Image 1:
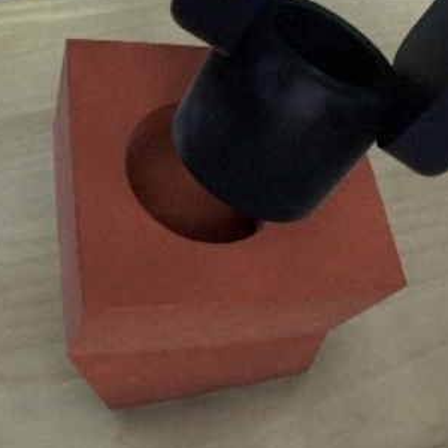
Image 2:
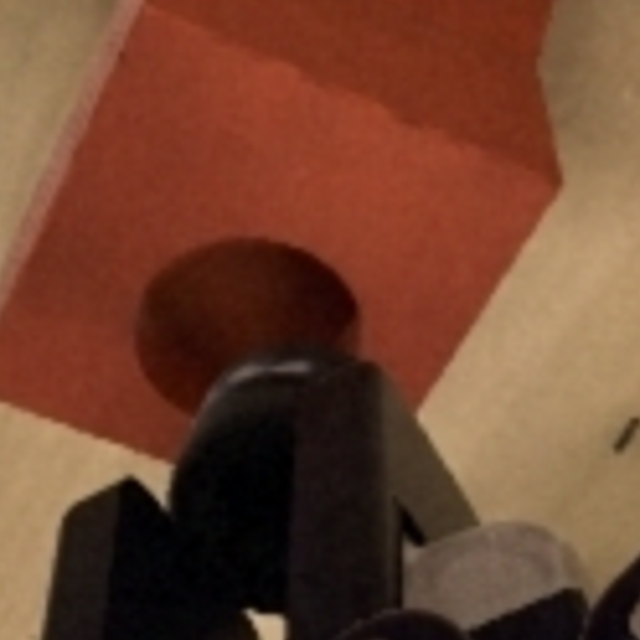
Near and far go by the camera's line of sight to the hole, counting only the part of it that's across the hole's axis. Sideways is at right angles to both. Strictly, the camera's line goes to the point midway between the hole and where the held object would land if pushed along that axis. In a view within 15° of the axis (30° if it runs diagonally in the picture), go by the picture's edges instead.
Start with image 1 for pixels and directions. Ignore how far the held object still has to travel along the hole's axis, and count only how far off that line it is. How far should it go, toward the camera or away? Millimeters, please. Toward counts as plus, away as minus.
-4.6 mm

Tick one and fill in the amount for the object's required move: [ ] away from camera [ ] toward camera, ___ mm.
Away from camera, 4.6 mm

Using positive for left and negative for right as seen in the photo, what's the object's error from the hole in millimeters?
-3.9 mm

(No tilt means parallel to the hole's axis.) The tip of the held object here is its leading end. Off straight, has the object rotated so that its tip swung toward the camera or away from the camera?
Toward the camera

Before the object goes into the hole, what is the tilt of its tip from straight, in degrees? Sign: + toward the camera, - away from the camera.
+16°
